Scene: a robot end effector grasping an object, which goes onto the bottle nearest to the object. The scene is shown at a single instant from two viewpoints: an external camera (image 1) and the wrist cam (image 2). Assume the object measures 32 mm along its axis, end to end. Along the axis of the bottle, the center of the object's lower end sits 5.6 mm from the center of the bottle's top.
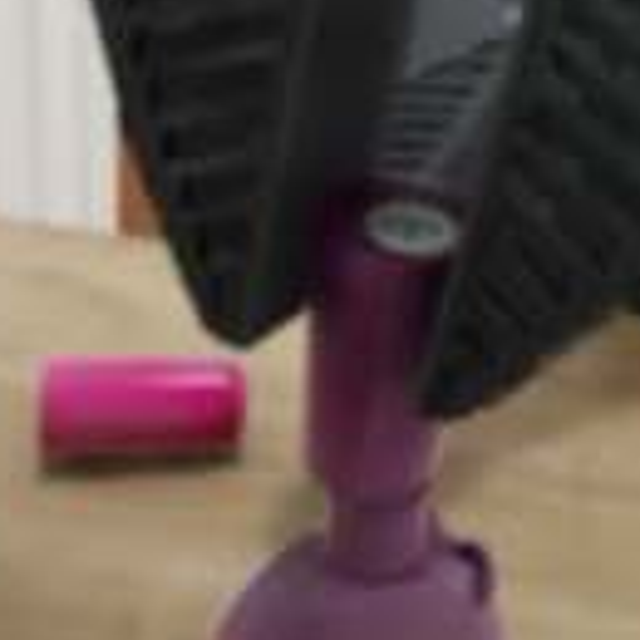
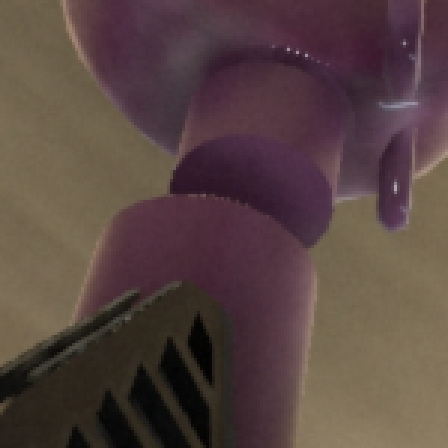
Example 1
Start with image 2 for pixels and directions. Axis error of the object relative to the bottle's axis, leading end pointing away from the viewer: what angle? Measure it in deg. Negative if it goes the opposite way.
-9

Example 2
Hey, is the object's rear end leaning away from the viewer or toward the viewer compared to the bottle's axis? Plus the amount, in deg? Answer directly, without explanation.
9° away

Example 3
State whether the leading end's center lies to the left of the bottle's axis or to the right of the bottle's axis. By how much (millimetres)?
2.0 mm left

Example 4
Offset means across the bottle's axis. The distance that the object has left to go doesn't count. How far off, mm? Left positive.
2.0 mm

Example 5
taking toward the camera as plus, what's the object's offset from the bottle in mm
-1.5 mm

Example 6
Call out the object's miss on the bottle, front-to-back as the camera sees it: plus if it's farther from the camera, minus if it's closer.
+1.5 mm
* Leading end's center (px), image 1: [369, 453]
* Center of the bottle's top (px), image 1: [378, 483]
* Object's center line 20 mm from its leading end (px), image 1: [391, 309]
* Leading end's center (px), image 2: [207, 264]
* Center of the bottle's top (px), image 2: [251, 200]
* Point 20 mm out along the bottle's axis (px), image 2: [210, 405]
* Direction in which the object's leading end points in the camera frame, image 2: [0.16, -0.71, 0.68]
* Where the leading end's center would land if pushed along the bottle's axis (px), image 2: [218, 211]
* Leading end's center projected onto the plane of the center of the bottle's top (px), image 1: [366, 495]

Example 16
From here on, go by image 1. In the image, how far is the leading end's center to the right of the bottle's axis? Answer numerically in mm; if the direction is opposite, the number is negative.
-1.2

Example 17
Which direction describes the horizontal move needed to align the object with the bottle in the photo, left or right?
Right
